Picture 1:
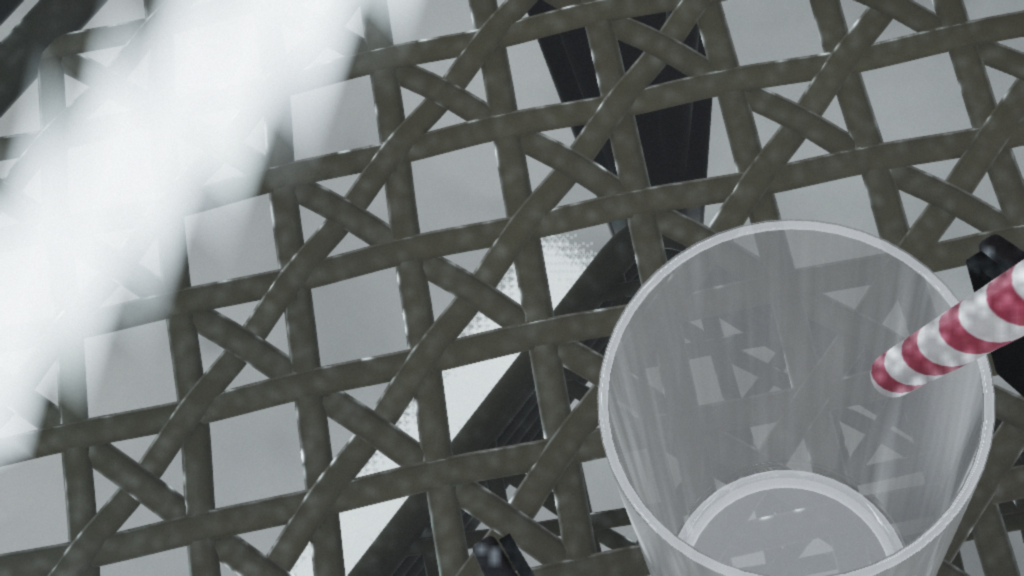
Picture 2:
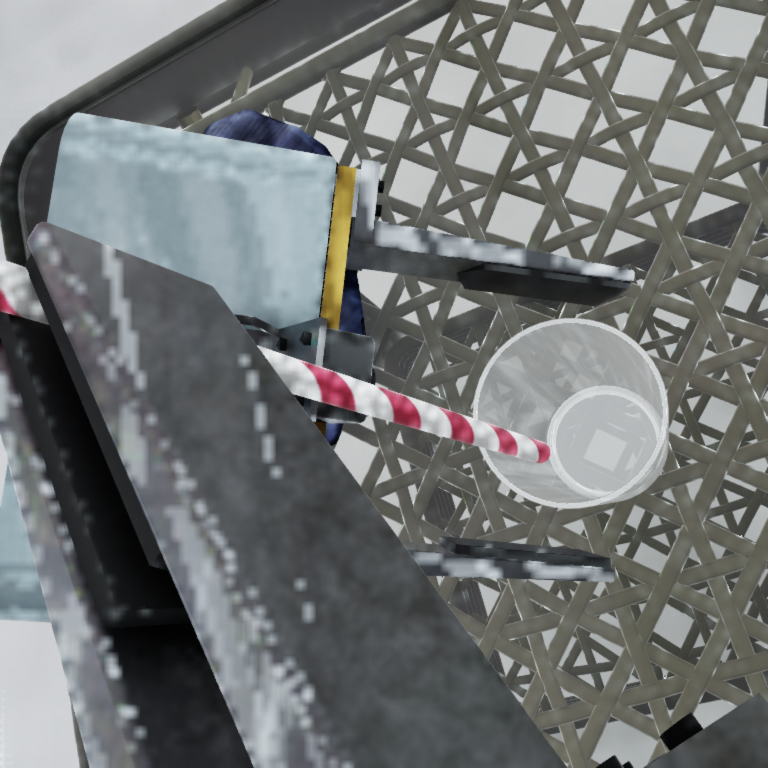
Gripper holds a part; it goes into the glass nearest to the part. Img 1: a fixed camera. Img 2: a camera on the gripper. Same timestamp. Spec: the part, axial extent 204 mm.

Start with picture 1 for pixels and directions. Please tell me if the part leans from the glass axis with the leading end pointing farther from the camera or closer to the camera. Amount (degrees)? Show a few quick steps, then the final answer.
Leading end at (893, 374)
50 mm back along its center line: (970, 330)
If it were straight, that would be at (920, 223)
The difference has a component of 94.2 px closer to the camera
At about 7.86 px/mm, that's 94.2 / 7.86 = 12.0 mm
Its rear end leans asin(12.0 / 50) = 14° that way, so its leading end points farther from the camera
So: 14° farther

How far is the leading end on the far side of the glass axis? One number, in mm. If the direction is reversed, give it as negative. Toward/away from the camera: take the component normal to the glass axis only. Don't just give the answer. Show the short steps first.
Leading end at (893, 374), glass at (792, 394)
Gap along the axis ≈ 3.0 mm
Pushed straight in, it lands at (891, 382)
Its miss has a component of 23.0 px farther from the camera
Scale that way ≈ 6.41 px/mm
Offset = 23.0 / 6.41 = 3.6 mm
So: 3.6

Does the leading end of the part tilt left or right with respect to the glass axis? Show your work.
Leading end at (893, 374)
50 mm back along its center line: (970, 330)
If it were straight, that would be at (920, 223)
The difference has a component of 59.4 px right
At about 8.9 px/mm, that's 59.4 / 8.9 = 6.7 mm
Its rear end leans asin(6.7 / 50) = 8° that way, so its leading end points left
So: Left
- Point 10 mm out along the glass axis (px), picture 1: (793, 370)
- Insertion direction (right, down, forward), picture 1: [0.15, 0.40, 0.90]
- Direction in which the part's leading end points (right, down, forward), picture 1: [0.05, 0.15, 0.99]
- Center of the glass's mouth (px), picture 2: (565, 411)
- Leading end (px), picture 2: (540, 452)
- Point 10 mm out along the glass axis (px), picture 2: (560, 407)
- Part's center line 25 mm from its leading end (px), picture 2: (499, 440)
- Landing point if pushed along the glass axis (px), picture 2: (541, 453)

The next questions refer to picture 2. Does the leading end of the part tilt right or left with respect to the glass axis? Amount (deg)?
15° right
